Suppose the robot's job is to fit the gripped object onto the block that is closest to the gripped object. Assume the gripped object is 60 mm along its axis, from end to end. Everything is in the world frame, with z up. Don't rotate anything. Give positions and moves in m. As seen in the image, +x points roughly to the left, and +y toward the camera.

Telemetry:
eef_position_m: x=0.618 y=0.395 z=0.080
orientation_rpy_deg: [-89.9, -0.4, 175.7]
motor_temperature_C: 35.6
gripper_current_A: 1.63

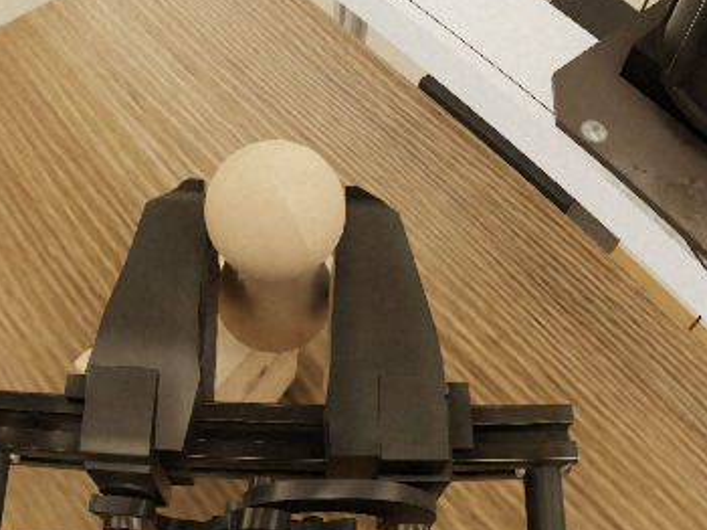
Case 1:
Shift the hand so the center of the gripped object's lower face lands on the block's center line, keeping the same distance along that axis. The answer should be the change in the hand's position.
x=0.014 y=-0.005 z=0.000
